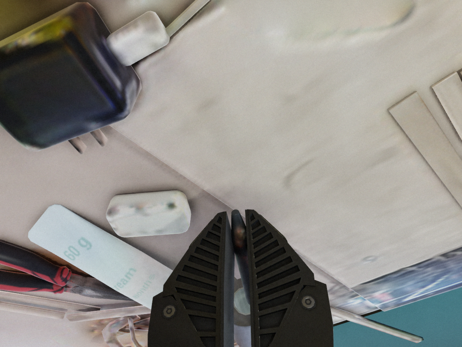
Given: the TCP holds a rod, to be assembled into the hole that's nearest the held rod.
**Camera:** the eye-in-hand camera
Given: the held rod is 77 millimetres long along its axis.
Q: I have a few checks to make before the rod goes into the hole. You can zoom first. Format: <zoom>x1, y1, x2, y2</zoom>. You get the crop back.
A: <zoom>190, 230, 290, 330</zoom>
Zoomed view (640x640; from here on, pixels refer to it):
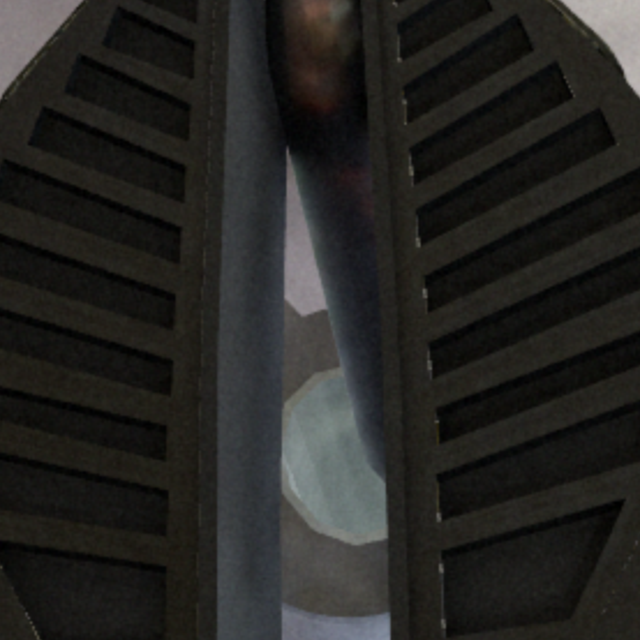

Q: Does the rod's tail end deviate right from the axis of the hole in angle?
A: Yes

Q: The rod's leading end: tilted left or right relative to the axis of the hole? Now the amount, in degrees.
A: Left, 2°

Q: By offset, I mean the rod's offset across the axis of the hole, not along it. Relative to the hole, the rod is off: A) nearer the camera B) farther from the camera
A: A

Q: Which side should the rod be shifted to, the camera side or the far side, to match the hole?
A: The far side, 2 mm.

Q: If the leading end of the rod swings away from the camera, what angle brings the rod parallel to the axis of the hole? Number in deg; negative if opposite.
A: 5

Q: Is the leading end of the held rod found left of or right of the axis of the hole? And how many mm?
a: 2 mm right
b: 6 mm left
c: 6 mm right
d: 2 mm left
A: c

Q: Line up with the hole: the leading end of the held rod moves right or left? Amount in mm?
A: Left, 6 mm
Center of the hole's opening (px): (355, 451)
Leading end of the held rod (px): (412, 445)
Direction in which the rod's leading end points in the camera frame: [0.16, 0.79, 0.60]
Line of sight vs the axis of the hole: 26°
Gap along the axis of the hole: 2 mm
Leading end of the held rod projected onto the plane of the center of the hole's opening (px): (415, 455)
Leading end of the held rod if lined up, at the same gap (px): (352, 441)
